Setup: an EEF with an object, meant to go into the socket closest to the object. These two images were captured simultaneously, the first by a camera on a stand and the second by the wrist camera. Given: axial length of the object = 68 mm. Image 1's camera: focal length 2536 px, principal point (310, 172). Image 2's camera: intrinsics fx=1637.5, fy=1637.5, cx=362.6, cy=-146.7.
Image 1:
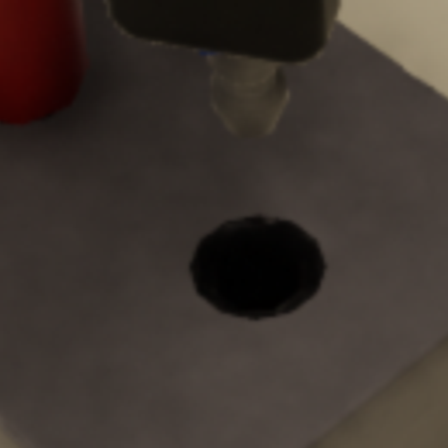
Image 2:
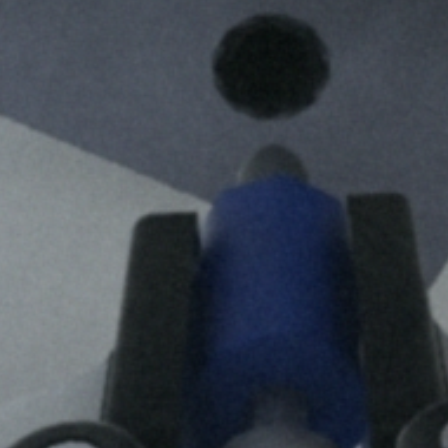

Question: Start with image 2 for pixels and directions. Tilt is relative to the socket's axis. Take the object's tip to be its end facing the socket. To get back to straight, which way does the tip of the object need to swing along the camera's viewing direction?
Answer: Toward the camera

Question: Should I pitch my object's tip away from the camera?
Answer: No.
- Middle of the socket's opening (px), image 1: (257, 266)
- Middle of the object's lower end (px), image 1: (252, 123)
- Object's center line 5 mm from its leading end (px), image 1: (249, 90)
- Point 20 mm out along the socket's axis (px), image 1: (252, 146)
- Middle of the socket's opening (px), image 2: (271, 67)
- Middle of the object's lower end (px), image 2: (273, 162)
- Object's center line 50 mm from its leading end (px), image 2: (278, 443)
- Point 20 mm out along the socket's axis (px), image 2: (273, 146)
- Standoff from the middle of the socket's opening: 23.7 mm
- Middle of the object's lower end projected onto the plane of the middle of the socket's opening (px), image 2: (271, 68)
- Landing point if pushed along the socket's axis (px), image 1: (258, 267)
